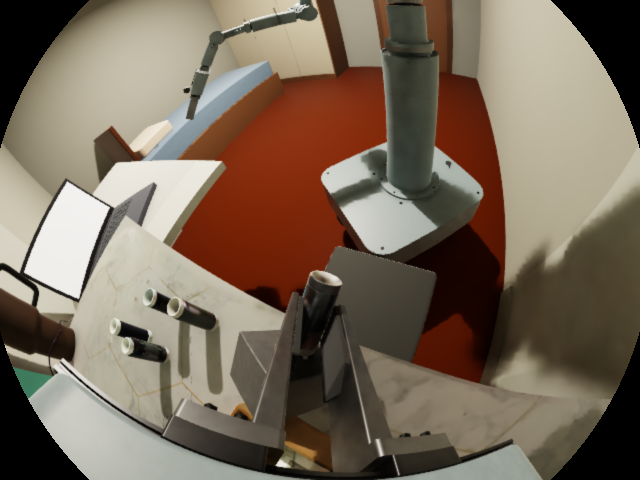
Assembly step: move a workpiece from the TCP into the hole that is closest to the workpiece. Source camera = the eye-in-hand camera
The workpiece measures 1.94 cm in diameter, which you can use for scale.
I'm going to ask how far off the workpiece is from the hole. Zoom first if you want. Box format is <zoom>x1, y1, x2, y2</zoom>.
<zoom>230, 220, 390, 380</zoom>
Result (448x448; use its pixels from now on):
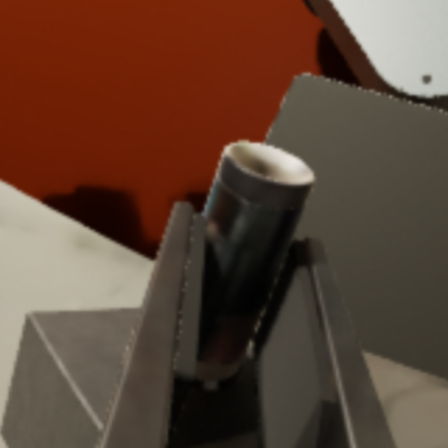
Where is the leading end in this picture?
(200, 353)
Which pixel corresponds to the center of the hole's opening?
(196, 358)
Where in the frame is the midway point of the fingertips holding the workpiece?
(229, 279)
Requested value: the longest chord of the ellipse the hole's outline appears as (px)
98
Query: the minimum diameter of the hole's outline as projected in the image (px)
53
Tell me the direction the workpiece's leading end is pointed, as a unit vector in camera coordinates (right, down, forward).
[-0.31, 0.93, 0.21]
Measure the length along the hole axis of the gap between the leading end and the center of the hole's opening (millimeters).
1.9
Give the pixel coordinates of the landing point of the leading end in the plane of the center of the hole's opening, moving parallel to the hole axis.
(197, 359)
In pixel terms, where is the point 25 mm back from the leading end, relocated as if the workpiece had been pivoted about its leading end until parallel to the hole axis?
(234, 265)
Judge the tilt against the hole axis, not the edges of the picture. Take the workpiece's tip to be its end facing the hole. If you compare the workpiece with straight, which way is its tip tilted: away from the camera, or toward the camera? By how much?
Away from the camera, 5 degrees
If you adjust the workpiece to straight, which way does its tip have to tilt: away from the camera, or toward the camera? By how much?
Toward the camera, 5 degrees
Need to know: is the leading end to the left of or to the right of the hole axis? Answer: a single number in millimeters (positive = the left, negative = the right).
-0.4
